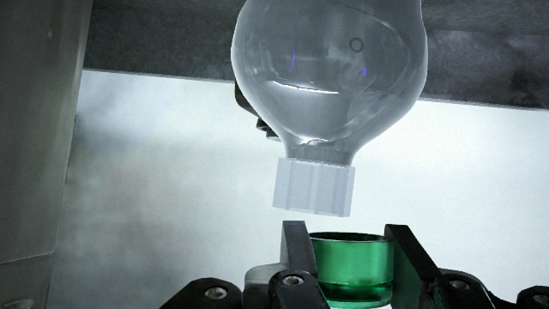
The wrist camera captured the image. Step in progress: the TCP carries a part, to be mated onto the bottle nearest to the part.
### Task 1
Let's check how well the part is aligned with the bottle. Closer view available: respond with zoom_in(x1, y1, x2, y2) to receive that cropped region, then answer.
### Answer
zoom_in(190, 59, 440, 309)
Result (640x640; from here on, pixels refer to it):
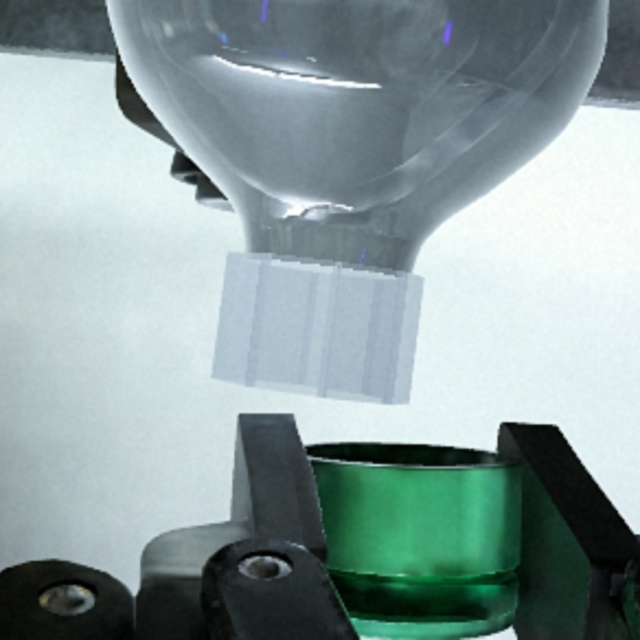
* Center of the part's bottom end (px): (400, 453)
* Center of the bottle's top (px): (310, 391)
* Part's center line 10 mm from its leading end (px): (399, 533)
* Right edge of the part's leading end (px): (524, 457)
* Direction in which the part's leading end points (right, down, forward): [0.03, -1.00, 0.06]
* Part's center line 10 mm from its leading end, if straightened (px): (390, 532)
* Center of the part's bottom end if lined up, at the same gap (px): (304, 440)

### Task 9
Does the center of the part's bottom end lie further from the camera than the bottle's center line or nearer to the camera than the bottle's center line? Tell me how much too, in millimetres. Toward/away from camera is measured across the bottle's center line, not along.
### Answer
Unclear from this view: probably between 16.0 mm nearer and 4.0 mm further. I'd look again from closer, or from another side.

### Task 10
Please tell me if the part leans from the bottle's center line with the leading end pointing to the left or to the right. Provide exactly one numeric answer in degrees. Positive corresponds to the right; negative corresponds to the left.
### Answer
-6.0

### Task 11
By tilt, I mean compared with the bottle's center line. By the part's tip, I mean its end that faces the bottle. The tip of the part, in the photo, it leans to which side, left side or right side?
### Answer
left
